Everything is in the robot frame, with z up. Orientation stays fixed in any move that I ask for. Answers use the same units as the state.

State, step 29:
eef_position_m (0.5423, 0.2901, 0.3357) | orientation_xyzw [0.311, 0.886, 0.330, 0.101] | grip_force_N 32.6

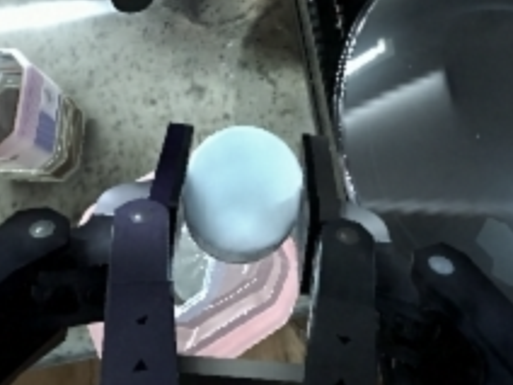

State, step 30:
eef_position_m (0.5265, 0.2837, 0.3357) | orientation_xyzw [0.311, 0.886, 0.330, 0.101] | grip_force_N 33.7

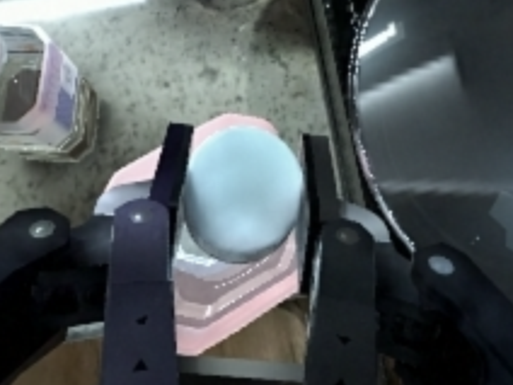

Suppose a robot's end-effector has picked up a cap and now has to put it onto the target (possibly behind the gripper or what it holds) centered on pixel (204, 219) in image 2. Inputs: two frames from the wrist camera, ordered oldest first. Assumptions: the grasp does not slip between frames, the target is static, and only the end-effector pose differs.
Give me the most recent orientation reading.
[0.311, 0.886, 0.330, 0.101]

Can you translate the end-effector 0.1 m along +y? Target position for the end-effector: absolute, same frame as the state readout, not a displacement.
(0.5265, 0.3837, 0.3357)
